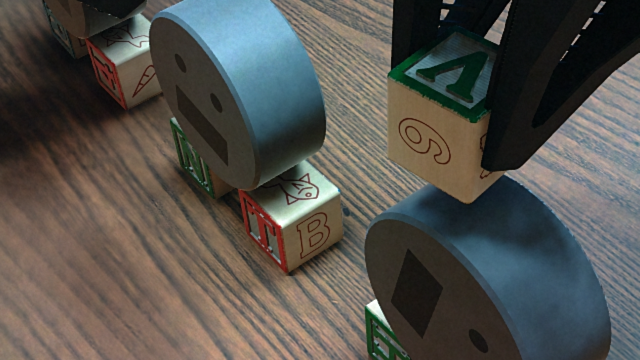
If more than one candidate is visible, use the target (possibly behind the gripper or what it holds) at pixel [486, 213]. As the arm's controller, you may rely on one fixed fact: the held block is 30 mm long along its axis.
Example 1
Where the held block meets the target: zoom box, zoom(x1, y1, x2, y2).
zoom(340, 0, 640, 300)
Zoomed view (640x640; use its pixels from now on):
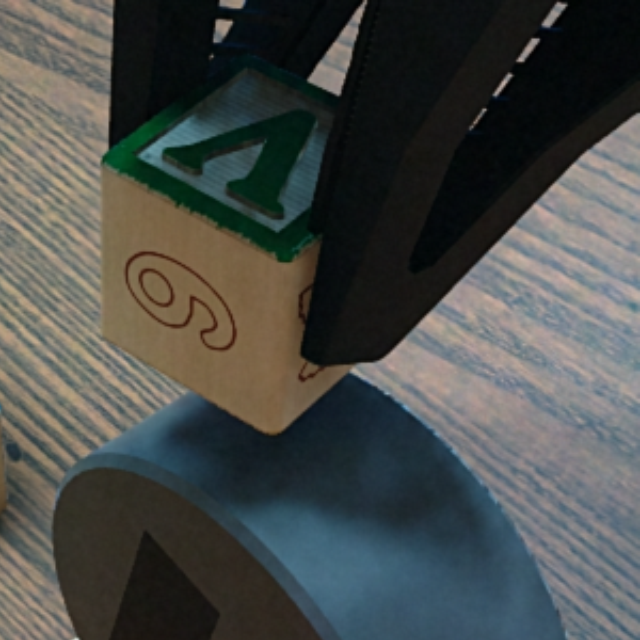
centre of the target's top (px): [313, 454]
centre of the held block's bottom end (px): [252, 328]
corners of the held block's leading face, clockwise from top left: [94, 336], [233, 225], [410, 319], [273, 442]
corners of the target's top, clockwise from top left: [177, 477], [353, 362], [447, 431], [269, 554]
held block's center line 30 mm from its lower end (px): [264, 148]
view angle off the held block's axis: 46.8°
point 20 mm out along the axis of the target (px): [321, 346]
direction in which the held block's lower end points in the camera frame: [0.05, 0.71, 0.70]
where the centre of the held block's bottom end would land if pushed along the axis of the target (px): [249, 395]

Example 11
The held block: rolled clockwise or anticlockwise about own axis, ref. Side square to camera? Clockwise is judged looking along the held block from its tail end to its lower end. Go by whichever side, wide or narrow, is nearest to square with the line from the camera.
clockwise

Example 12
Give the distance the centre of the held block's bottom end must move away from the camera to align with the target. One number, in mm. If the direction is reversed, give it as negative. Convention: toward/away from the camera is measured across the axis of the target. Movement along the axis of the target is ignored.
-10

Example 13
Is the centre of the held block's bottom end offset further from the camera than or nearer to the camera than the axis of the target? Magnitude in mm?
further, 10 mm

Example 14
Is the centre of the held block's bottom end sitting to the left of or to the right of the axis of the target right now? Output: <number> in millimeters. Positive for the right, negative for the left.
-9

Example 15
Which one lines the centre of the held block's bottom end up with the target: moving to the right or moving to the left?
right

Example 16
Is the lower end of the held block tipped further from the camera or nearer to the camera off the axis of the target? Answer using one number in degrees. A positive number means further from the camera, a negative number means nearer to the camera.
-0.9

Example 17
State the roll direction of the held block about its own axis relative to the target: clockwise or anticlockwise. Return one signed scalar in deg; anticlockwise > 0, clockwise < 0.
9.0

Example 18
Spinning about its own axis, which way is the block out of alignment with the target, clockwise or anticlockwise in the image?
It's out anticlockwise.

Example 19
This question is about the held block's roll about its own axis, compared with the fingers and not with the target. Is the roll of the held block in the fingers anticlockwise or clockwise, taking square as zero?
anticlockwise
